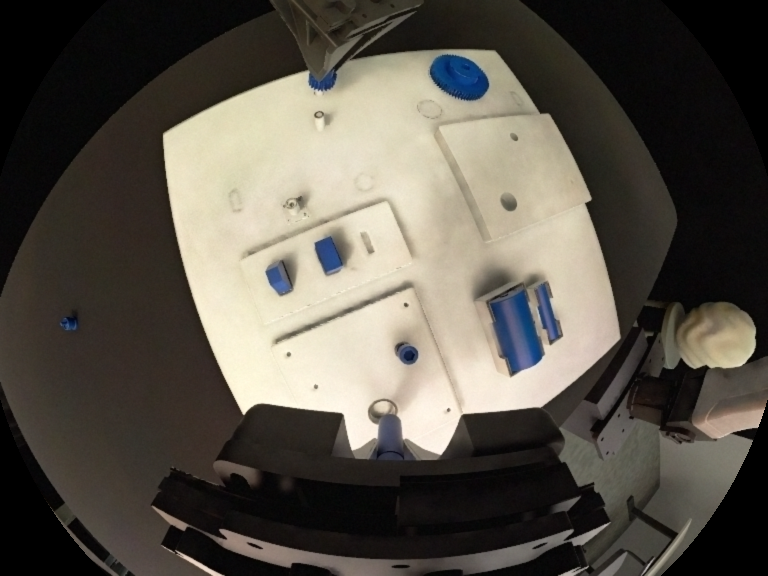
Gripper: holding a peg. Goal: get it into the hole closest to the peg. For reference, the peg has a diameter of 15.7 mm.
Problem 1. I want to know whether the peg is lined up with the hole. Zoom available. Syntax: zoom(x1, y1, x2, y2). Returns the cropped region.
zoom(340, 380, 440, 480)
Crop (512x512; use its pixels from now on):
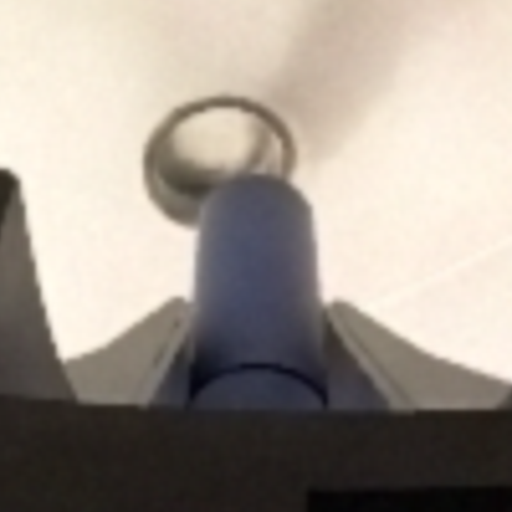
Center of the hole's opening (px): (220, 166)
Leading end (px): (256, 224)
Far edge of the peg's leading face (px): (275, 270)
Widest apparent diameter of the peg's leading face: 117 px
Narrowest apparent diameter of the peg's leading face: 100 px
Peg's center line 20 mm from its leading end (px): (256, 294)
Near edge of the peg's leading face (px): (236, 175)
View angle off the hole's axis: 25°
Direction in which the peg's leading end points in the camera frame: [0.02, 0.03, 1.00]
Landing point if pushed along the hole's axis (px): (236, 178)
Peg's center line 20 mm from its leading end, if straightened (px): (285, 292)

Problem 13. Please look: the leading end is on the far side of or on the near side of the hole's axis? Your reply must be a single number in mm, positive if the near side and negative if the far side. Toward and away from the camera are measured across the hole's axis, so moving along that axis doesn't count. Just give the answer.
-3

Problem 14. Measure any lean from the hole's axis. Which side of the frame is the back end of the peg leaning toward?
Left

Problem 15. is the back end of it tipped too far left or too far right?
left
